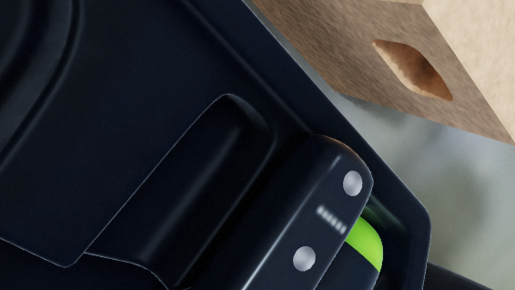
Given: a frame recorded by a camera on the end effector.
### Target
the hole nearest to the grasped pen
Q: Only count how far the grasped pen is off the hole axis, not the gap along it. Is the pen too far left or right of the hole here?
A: left

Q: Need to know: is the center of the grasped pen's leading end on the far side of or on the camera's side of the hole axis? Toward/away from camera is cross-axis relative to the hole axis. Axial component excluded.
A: Camera's side

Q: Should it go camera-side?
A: No.

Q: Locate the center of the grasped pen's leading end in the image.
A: (347, 149)

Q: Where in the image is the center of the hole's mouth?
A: (413, 71)

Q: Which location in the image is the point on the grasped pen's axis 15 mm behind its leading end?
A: (300, 220)

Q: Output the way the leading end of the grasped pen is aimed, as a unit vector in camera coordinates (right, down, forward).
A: [0.56, -0.80, 0.22]

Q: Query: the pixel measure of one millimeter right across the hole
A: 5.4

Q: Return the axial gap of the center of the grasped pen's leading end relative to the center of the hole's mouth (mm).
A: 20.1

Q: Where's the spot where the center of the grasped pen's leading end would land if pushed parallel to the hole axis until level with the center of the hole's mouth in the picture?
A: (407, 61)

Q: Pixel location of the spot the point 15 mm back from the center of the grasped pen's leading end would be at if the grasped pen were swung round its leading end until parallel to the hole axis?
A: (299, 220)
